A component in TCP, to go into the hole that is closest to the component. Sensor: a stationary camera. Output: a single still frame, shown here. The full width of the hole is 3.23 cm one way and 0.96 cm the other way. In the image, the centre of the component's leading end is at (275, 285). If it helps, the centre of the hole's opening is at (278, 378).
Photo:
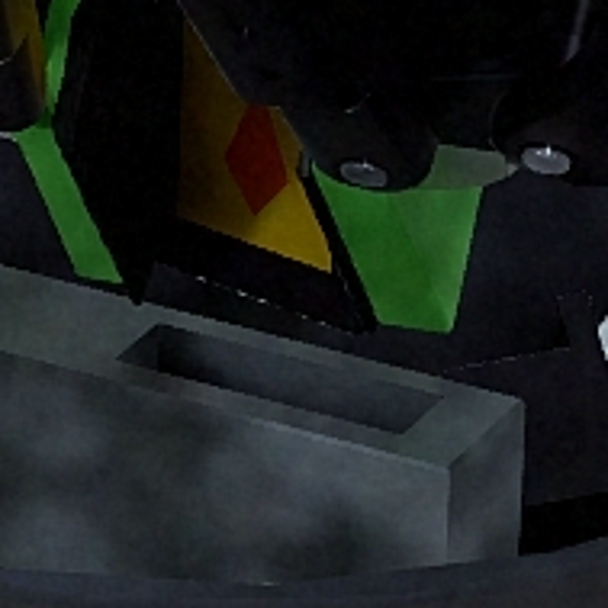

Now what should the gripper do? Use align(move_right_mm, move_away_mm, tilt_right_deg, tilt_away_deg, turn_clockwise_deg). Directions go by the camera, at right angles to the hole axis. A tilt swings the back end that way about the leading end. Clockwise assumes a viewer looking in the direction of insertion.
align(0.6, 0.1, -1, 0, -10)
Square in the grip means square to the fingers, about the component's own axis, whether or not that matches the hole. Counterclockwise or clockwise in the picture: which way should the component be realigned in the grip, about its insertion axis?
counterclockwise
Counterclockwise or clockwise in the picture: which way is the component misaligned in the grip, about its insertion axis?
clockwise
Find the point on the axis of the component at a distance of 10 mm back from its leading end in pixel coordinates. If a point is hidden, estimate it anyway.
(279, 194)
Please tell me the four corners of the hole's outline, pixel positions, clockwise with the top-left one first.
(113, 359), (158, 322), (444, 396), (401, 435)
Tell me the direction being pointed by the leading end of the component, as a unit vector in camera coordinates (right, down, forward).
[-0.03, 0.87, 0.48]
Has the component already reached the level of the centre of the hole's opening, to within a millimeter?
No
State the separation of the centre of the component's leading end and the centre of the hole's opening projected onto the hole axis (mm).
10.3 mm
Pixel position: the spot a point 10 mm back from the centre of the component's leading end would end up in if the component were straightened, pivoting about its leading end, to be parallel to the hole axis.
(278, 194)
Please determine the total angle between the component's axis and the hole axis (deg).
1°
